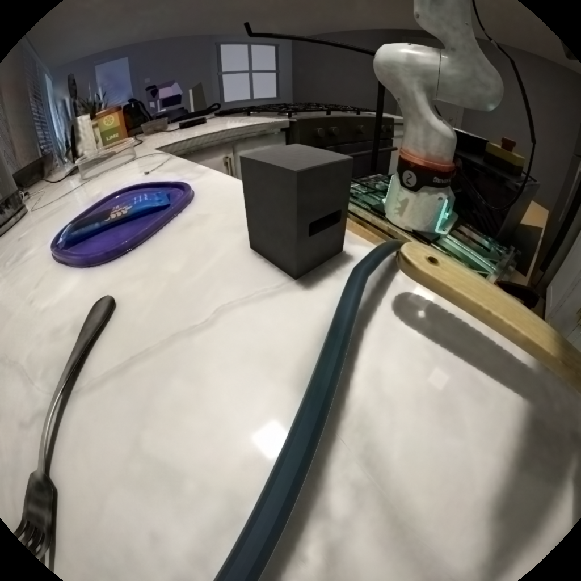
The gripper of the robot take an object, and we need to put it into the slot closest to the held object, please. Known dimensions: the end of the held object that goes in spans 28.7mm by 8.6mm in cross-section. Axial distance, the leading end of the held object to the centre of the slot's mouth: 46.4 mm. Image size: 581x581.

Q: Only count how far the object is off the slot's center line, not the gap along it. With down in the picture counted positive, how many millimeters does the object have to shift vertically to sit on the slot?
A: 5.6 mm

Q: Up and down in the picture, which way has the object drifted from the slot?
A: Up

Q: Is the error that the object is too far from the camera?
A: Yes

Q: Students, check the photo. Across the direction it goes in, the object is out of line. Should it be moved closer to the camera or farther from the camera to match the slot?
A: Closer

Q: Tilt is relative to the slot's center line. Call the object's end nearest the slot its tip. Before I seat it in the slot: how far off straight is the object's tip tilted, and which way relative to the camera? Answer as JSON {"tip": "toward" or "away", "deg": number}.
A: {"tip": "toward", "deg": 4.4}

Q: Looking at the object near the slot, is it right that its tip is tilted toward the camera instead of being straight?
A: Yes

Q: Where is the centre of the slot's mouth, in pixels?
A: [325, 222]

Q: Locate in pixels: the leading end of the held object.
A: [400, 250]

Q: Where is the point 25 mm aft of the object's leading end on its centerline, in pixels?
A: [440, 272]

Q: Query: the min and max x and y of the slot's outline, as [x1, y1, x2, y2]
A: [308, 208, 341, 237]

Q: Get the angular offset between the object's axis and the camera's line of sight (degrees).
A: 78.4

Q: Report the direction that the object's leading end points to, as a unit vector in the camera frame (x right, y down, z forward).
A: [-0.72, -0.50, 0.48]

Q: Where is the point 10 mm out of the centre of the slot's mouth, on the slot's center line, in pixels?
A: [338, 228]

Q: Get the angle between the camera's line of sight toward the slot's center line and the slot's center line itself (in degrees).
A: 56.4

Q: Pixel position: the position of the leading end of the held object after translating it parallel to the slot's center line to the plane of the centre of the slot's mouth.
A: [335, 217]

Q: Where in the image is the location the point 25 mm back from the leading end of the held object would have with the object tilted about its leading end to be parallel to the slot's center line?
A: [440, 272]
